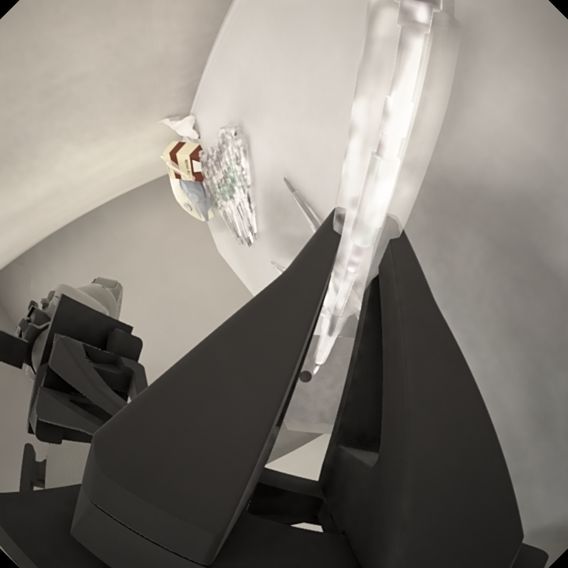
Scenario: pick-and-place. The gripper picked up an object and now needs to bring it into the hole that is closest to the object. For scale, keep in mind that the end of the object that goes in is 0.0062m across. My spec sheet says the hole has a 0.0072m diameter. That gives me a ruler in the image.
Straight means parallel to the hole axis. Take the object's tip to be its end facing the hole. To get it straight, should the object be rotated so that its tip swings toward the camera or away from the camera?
Away from the camera
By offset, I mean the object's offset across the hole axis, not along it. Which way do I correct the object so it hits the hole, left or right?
left
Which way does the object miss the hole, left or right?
right
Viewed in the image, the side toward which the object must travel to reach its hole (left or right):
Left
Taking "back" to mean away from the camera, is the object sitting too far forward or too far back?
too far forward
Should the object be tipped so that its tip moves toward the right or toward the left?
Its tip should move toward the right.
